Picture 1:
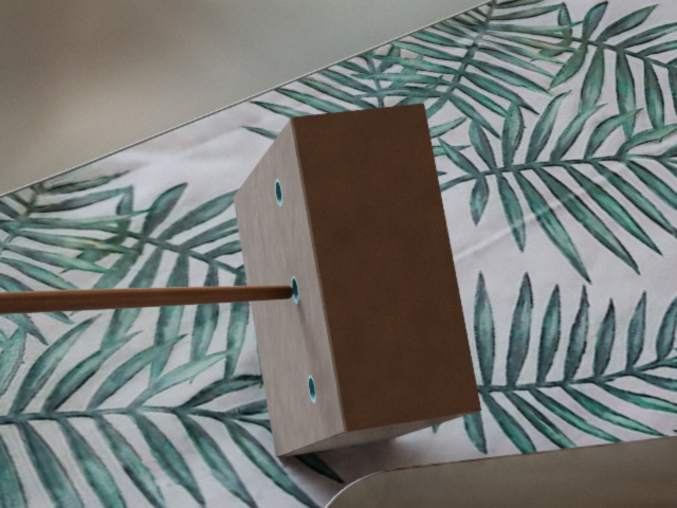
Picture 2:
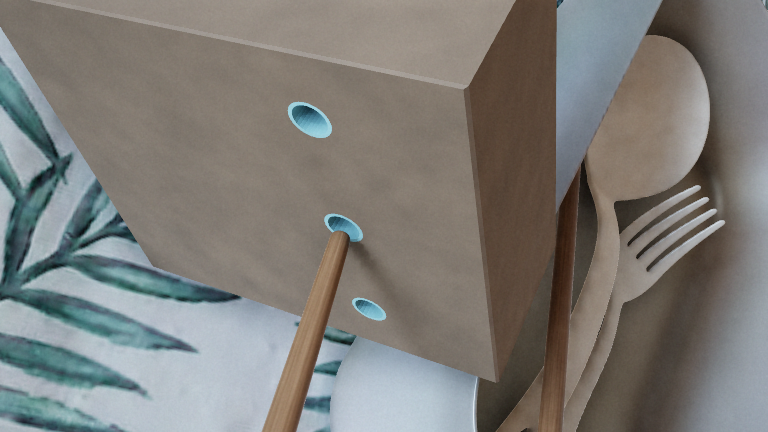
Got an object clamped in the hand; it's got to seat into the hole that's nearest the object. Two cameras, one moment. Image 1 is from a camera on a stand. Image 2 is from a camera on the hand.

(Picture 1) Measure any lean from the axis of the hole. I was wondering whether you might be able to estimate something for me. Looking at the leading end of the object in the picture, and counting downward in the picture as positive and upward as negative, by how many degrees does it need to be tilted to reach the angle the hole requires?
-5°
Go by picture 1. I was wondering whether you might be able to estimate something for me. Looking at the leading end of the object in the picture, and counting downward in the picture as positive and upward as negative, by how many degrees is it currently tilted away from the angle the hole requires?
+5°
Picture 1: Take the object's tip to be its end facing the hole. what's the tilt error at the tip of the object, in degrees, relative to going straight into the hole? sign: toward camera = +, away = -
-13°
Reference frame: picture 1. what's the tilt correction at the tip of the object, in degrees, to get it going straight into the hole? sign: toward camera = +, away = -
+13°
